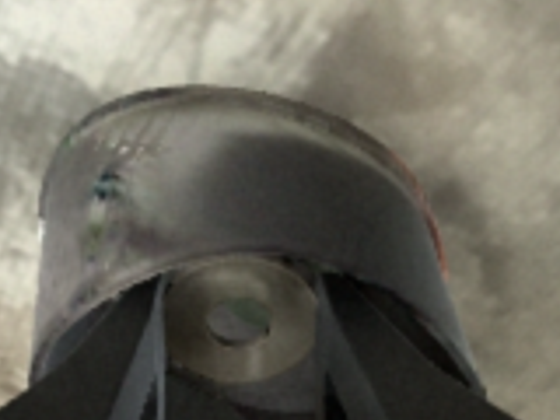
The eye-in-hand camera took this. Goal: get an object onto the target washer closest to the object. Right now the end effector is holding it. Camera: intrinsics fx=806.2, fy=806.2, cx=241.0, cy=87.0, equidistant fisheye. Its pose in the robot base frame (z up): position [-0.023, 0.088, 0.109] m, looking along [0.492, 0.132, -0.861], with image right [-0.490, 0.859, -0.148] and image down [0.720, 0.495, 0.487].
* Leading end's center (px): [239, 316]
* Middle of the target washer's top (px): [284, 282]
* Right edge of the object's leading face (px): [318, 322]
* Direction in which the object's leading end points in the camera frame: [-0.02, -0.37, 0.93]
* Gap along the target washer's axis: 21.4 mm

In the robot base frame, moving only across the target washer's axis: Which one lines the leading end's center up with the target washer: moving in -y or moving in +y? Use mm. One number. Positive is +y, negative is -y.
10.4

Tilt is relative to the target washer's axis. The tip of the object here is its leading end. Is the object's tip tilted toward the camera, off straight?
No.

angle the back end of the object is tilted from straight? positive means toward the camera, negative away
+9°

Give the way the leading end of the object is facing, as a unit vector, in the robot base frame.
[0.20, -0.08, -0.98]

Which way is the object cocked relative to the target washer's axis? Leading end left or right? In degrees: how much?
Left, 9 degrees

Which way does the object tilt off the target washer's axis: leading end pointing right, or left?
Left

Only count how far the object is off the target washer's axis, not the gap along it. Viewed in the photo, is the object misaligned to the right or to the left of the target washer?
Left

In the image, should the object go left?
No

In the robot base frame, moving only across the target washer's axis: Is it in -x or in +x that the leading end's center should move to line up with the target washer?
+x

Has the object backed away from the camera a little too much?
No

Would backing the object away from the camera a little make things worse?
No
